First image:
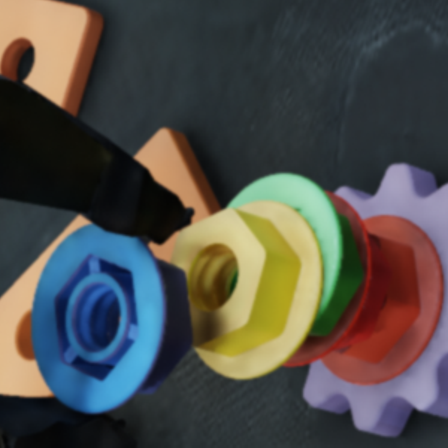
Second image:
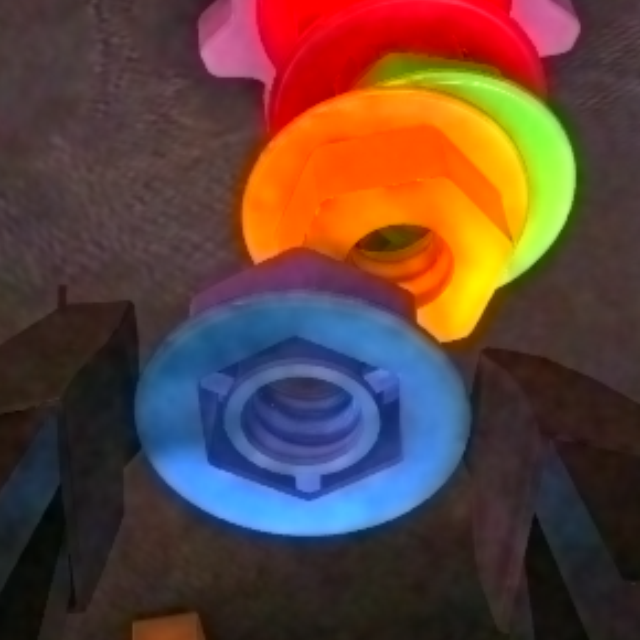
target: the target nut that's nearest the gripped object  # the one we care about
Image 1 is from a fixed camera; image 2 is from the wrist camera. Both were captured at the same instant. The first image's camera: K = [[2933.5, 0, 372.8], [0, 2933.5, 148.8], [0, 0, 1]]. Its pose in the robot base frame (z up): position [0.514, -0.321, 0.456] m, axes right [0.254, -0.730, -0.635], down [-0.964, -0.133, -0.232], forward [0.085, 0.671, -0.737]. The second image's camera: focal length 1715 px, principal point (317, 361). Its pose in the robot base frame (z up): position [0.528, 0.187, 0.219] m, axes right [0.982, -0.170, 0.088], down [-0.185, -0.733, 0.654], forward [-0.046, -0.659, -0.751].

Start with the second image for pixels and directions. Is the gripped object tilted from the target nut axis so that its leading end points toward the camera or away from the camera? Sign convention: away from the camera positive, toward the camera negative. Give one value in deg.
-0.3
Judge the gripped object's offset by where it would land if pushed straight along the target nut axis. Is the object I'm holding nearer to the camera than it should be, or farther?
It's nearer than it should be.
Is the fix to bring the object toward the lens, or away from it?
Away from the lens, 1.8 mm.
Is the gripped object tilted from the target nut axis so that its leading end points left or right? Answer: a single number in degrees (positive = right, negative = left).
6.8
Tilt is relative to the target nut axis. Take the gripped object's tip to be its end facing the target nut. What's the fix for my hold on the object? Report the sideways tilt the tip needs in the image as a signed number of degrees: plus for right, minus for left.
-6.8°
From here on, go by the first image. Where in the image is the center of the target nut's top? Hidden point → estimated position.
(212, 277)
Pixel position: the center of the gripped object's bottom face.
(144, 322)
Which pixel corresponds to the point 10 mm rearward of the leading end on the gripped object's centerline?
(104, 317)
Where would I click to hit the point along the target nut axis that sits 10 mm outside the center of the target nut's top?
(175, 266)
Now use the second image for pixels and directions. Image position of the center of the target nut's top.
(398, 271)
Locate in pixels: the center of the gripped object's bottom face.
(306, 343)
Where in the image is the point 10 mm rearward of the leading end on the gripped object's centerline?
(303, 407)
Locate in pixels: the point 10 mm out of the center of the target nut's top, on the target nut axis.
(410, 327)
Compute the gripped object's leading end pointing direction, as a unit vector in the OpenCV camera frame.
[0.03, -0.67, 0.74]
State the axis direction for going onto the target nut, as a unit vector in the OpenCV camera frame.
[-0.09, -0.65, 0.75]
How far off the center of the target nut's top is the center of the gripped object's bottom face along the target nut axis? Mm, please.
11.9 mm
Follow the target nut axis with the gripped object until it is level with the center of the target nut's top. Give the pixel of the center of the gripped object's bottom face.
(297, 275)
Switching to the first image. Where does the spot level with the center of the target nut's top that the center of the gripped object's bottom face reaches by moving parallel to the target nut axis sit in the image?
(188, 334)
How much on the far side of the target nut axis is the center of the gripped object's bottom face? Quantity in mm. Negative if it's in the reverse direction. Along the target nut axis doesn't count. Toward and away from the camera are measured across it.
1.9
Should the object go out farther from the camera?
No
